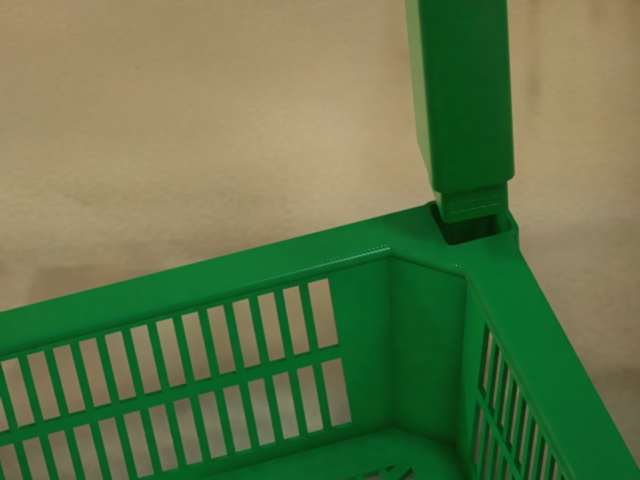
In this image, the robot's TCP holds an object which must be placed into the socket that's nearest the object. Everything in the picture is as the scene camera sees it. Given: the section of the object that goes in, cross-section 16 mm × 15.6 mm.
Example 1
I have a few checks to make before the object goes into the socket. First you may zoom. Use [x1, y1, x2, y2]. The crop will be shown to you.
[270, 0, 640, 370]
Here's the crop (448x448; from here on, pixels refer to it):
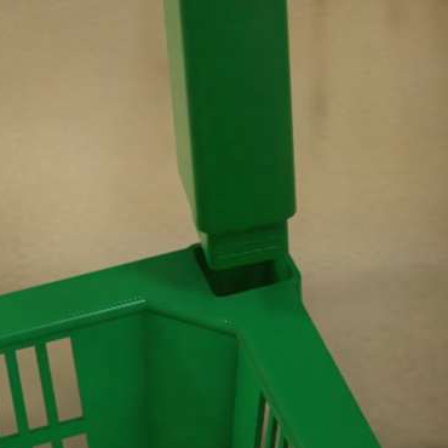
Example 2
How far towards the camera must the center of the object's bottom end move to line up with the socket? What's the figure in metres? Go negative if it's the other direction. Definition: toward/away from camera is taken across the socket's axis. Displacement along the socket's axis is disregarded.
-0.003
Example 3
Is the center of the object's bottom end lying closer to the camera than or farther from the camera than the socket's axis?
closer
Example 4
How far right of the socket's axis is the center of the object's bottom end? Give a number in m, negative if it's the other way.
0.000
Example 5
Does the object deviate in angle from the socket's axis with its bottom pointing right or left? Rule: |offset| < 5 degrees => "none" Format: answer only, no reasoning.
none
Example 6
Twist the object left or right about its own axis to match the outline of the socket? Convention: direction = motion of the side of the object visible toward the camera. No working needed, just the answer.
right
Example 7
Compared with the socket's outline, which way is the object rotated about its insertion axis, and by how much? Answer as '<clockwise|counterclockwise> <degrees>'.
clockwise 5
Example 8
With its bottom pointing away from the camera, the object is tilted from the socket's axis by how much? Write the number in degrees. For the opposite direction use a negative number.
4
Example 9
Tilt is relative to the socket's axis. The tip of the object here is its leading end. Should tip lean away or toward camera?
toward
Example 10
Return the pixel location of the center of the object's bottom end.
(241, 237)
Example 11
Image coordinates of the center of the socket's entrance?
(242, 263)
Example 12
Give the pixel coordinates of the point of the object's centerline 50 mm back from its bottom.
(227, 31)
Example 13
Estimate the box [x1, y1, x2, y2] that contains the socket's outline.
[190, 228, 295, 298]
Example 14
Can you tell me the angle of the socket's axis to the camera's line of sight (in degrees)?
50 degrees
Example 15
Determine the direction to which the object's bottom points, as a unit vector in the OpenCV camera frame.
[0.10, 0.72, 0.69]
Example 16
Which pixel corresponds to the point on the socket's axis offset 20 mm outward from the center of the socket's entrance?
(236, 181)
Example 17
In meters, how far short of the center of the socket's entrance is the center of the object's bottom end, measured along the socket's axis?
0.009 m
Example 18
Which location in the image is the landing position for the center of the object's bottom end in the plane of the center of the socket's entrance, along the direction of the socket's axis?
(243, 272)
